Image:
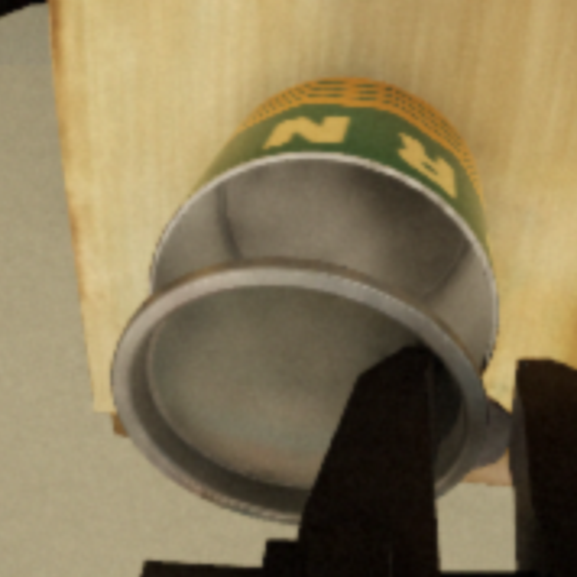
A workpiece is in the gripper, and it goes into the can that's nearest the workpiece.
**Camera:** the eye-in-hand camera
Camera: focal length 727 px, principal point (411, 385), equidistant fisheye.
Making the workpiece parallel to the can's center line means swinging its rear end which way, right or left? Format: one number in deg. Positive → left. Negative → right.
2

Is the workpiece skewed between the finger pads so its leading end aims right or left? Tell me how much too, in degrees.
Left, 1°

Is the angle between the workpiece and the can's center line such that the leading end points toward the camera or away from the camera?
Toward

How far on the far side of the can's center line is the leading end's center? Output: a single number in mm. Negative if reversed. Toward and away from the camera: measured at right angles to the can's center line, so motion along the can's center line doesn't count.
10.5

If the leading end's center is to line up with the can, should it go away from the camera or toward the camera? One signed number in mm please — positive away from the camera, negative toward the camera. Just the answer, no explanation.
-10.5
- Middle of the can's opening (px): (319, 321)
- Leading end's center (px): (300, 386)
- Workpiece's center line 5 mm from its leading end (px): (296, 407)
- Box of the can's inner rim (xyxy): [156, 157, 491, 447]
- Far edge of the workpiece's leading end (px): (280, 478)
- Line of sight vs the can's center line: 34°
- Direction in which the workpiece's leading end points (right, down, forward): [0.03, -0.72, 0.69]
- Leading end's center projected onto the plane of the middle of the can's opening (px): (305, 365)
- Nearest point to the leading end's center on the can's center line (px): (314, 342)
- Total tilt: 8°
